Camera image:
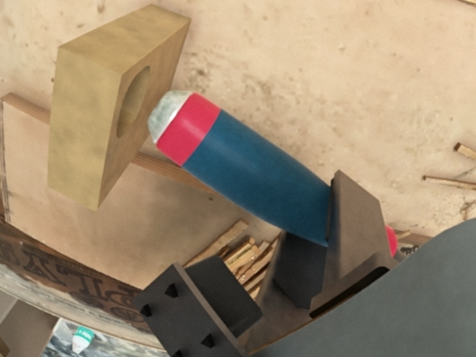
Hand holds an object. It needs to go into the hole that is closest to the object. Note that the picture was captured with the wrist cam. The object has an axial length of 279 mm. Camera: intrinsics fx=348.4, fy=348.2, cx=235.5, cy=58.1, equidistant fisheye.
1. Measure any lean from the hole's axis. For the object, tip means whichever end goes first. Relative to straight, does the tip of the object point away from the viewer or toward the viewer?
toward

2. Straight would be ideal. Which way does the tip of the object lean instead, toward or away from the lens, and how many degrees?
Toward the lens, 6.4°

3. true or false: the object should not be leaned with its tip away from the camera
false

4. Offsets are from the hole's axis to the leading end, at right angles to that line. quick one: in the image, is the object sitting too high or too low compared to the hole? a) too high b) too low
a

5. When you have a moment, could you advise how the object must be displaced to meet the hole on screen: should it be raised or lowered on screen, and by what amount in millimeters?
Lowered, 2.6 mm

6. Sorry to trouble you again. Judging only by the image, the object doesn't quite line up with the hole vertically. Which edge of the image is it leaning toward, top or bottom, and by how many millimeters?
Top, 2.6 mm

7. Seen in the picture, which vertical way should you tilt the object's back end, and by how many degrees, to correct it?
Up, 13.9°

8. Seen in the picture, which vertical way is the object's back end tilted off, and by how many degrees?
Down, 13.9°

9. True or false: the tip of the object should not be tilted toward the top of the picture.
True
